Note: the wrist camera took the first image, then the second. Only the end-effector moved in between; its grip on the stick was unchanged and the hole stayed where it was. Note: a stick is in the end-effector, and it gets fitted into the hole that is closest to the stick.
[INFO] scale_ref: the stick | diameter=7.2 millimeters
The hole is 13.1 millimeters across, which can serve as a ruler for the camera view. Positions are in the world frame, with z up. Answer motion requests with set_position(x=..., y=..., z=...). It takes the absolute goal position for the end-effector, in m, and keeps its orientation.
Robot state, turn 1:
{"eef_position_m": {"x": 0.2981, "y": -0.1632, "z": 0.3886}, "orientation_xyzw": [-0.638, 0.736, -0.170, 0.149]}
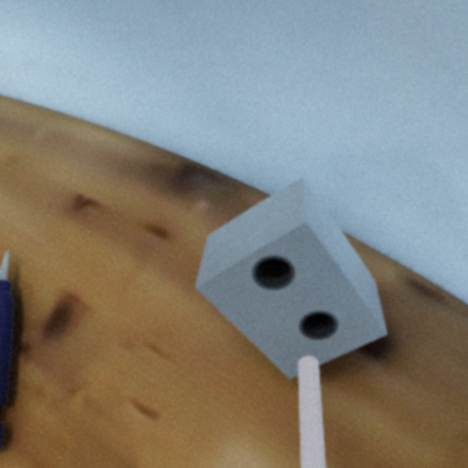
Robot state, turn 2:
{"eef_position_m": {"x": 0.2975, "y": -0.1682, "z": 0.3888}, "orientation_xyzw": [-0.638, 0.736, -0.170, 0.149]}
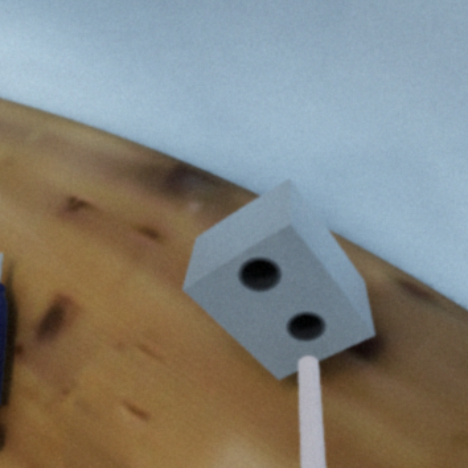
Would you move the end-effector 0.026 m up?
set_position(x=0.2975, y=-0.1682, z=0.4148)

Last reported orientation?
[-0.638, 0.736, -0.170, 0.149]

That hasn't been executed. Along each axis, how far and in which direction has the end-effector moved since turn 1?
{"x": -0.0006, "y": -0.0050, "z": 0.0002}
